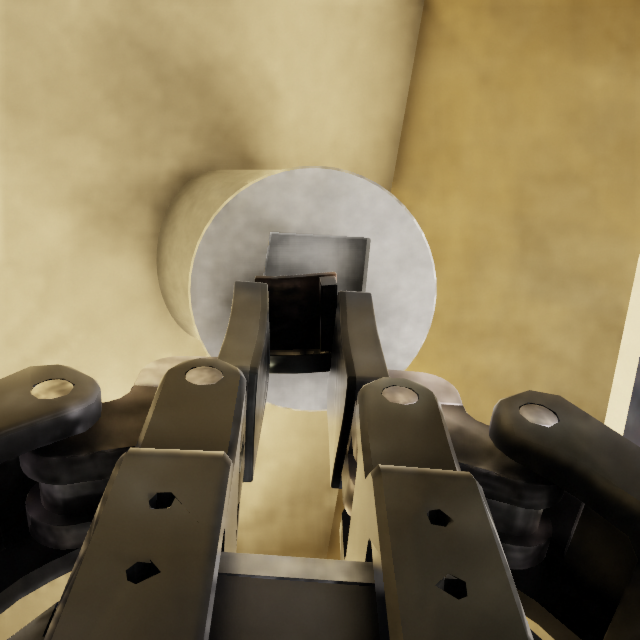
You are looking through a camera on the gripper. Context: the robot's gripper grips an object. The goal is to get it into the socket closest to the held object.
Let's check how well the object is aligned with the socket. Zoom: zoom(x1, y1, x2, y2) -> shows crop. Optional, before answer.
zoom(140, 200, 410, 470)
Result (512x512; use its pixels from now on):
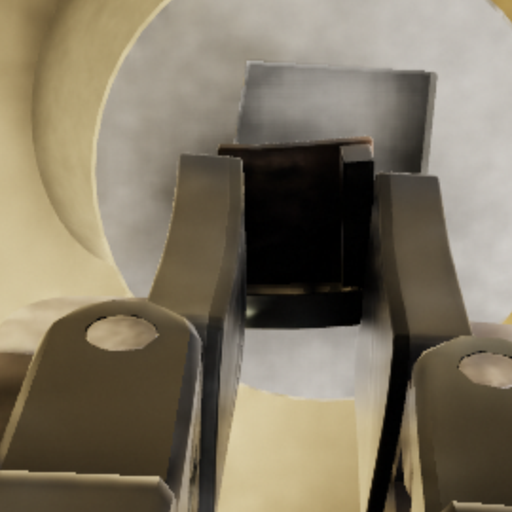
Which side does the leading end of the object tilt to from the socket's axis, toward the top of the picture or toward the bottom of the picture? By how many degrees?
Up, 12.4°
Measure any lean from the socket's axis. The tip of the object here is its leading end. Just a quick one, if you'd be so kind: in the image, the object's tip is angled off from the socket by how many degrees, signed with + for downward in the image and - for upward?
-12.4°
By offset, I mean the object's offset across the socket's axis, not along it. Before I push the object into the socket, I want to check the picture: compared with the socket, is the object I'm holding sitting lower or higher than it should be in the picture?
lower
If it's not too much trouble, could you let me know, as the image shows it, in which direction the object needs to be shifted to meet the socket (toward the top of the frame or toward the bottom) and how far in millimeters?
Toward the top of the frame, 4.7 mm
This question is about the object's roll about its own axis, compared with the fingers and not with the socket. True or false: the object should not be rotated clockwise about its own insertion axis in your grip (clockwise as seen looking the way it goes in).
False
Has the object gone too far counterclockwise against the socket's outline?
Yes
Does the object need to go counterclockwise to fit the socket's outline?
No
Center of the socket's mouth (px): (329, 177)
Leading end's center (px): (294, 225)
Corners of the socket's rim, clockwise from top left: (239, 55), (437, 72), (415, 294), (223, 279)
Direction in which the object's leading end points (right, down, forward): [-0.05, -0.40, 0.92]
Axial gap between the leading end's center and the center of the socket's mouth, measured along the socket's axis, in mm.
Unclear when looking along the axis: about 0 to 16 mm. A look from the side would settle it.
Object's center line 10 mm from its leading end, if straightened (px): (295, 243)
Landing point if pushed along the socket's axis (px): (294, 217)
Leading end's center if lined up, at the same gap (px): (330, 183)
